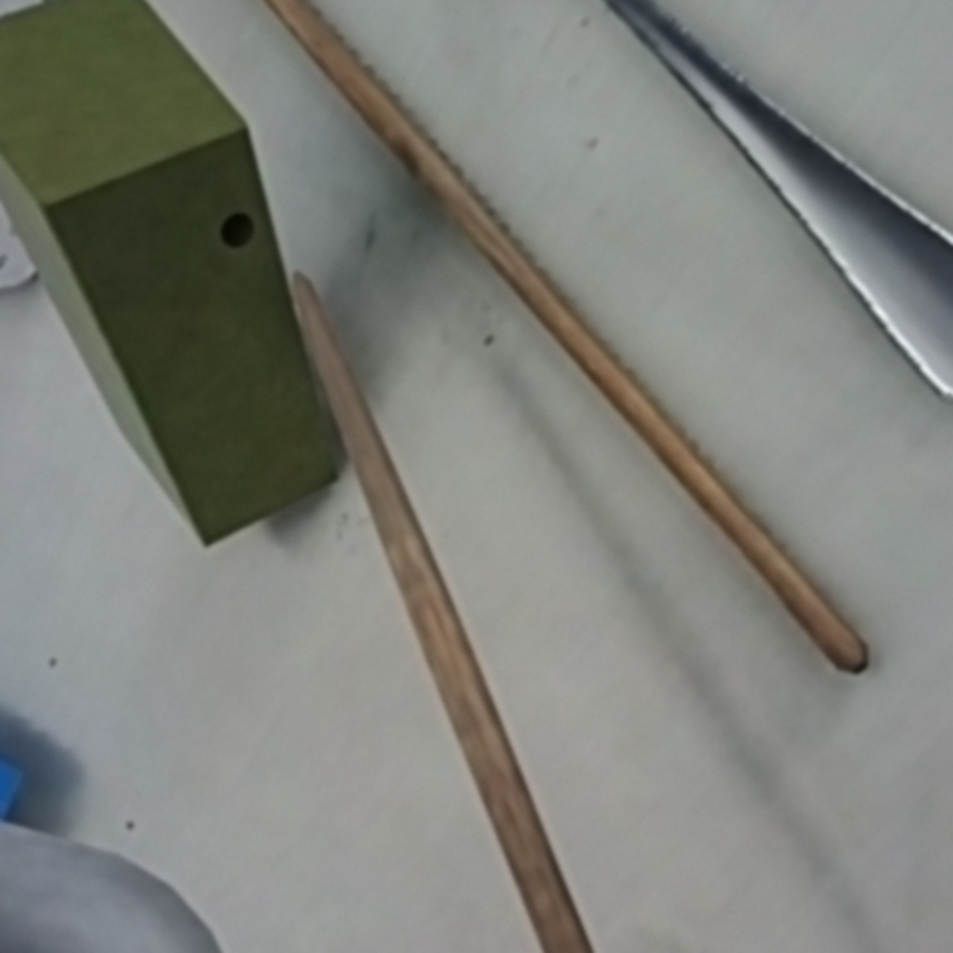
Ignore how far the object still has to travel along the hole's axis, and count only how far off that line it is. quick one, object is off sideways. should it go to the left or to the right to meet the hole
to the left
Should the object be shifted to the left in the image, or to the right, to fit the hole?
It should be shifted to the left.
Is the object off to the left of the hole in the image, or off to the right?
It's off to the right.
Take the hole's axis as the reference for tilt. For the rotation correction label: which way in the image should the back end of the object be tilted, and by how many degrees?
Right, 13°
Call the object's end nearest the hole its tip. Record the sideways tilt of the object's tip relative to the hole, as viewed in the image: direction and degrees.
Right, 13°
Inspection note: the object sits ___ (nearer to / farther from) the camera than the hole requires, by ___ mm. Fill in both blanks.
Farther from, 5.6 mm
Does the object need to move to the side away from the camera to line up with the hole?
No
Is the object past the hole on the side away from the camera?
Yes
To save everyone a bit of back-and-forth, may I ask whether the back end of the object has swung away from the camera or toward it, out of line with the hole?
Toward
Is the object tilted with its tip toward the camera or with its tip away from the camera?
It's tilted 9° with its tip away from the camera.
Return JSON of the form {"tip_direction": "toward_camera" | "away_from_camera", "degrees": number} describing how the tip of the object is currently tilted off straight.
{"tip_direction": "away_from_camera", "degrees": 9}
